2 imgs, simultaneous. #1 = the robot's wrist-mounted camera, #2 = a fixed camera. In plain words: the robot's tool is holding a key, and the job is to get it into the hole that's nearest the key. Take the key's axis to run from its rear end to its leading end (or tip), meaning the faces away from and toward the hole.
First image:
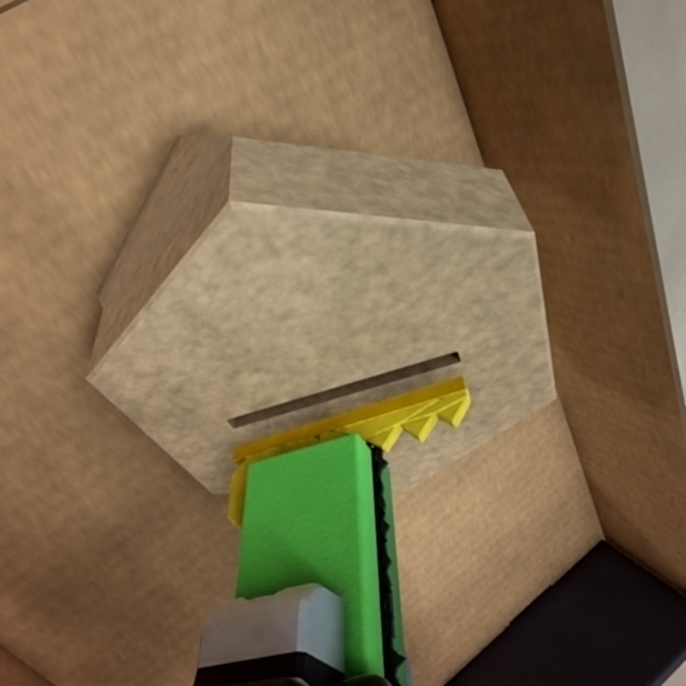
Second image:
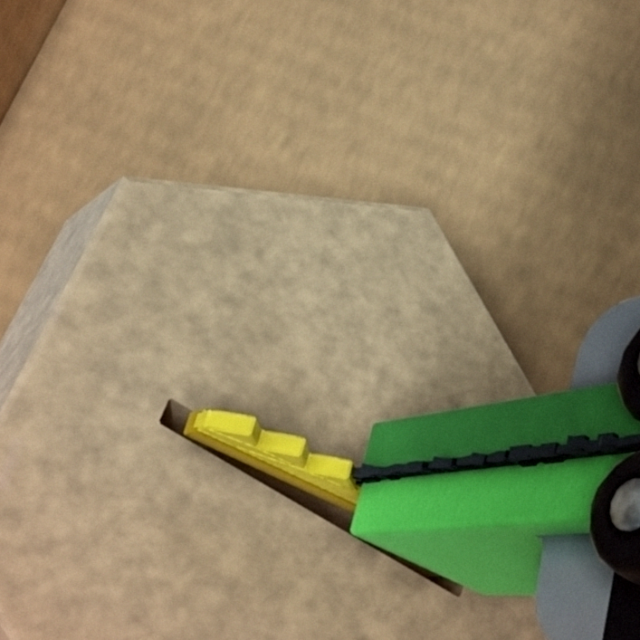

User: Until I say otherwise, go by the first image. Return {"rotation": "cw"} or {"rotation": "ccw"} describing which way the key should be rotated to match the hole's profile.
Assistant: {"rotation": "cw"}
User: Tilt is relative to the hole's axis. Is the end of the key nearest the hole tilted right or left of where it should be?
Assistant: right
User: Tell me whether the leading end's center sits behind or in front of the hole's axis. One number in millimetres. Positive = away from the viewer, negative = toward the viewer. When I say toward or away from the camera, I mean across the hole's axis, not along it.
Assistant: -0.5
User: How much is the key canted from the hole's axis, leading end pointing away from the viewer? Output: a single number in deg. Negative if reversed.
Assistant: 1
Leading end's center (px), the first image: (343, 416)
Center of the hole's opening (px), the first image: (340, 391)
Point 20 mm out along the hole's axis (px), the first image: (350, 476)
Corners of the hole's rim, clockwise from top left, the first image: (225, 420), (457, 350), (461, 361), (233, 428)
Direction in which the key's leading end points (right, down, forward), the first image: [-0.03, -0.73, 0.69]
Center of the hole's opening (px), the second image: (322, 503)
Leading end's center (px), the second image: (348, 499)
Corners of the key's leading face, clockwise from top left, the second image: (189, 411), (490, 554), (486, 575), (181, 434)
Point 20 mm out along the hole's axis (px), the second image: (414, 484)
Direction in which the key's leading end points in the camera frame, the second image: [-0.60, 0.18, 0.78]
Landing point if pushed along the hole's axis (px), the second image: (320, 505)
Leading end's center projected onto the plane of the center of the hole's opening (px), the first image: (340, 390)
